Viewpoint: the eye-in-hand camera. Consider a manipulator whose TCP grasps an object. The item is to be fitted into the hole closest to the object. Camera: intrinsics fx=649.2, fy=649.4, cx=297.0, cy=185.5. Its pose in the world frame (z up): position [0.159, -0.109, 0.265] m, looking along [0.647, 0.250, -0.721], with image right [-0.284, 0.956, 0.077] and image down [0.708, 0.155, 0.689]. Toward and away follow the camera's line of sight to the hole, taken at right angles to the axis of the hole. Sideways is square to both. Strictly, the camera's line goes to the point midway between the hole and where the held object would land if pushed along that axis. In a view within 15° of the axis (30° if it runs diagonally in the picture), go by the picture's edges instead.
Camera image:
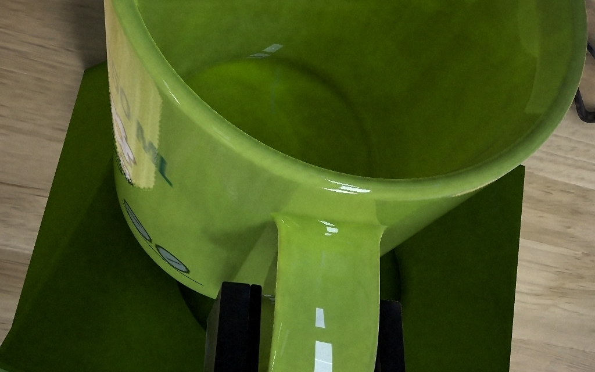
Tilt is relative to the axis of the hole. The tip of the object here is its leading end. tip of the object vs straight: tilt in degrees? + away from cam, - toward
+11°
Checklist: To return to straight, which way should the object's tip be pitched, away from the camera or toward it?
The tip should be pitched 11° toward the camera.
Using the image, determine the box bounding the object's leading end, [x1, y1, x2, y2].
[114, 46, 389, 306]
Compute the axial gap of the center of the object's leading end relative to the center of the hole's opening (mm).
32 mm
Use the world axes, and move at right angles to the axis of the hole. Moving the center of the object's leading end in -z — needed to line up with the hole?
no
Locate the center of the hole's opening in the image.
[298, 251]
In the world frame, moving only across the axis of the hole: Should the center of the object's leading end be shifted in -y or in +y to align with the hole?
+y
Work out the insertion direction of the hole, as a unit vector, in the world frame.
[0.97, 0.00, -0.25]
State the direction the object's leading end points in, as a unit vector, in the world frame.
[0.90, 0.05, -0.43]
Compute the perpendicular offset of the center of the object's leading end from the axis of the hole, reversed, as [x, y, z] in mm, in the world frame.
[2.3, 22.3, 8.8]
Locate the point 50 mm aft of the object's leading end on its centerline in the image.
[300, 87]
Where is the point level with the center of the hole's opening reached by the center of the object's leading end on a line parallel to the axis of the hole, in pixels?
[235, 218]
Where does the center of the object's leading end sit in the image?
[258, 167]
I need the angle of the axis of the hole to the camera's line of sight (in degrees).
32 deg
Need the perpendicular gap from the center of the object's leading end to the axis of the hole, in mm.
24 mm
